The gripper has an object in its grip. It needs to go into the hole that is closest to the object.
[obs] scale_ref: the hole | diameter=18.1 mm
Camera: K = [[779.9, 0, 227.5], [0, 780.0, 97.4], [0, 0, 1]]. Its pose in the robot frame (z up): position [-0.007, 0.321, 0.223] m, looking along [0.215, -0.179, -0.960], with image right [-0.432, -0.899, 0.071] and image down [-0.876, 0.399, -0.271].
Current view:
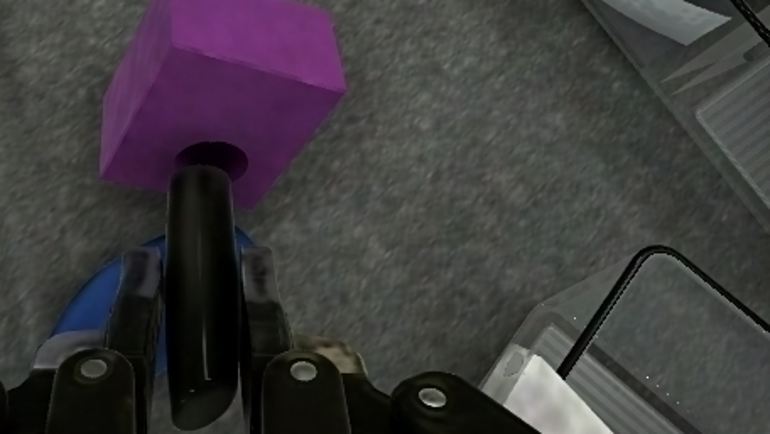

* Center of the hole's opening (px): (210, 165)
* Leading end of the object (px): (199, 180)
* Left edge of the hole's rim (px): (172, 167)
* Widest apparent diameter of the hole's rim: 75 px
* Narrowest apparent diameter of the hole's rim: 46 px
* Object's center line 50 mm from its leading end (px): (202, 404)
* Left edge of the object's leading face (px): (168, 181)
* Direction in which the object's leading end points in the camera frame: [-0.03, -0.80, 0.60]
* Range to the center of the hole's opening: 18.7 cm
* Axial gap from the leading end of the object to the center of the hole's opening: 6 mm
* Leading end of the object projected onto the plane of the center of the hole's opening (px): (198, 159)
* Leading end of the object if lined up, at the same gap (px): (212, 185)

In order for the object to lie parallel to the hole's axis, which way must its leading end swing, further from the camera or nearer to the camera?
Further

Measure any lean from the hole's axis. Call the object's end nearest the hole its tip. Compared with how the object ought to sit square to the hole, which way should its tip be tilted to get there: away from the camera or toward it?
Away from the camera

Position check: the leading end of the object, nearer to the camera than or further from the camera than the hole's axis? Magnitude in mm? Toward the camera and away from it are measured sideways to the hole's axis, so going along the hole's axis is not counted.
Nearer, 2 mm

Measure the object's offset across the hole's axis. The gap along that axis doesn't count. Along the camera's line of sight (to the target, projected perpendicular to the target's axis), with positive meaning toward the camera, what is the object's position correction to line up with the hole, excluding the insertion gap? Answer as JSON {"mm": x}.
{"mm": -2}

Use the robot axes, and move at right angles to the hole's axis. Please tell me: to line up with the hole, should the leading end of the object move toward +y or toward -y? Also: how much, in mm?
-y, 2 mm

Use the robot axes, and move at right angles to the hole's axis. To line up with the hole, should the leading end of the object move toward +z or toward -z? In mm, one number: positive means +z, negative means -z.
-2

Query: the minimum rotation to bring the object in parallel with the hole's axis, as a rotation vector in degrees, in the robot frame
[3, 5, 2]

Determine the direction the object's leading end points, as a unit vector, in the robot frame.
[0.84, -0.40, -0.36]

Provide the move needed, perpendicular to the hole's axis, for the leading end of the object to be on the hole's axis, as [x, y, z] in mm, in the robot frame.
[-2.1, -2.3, -2.0]
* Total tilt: 5.8°
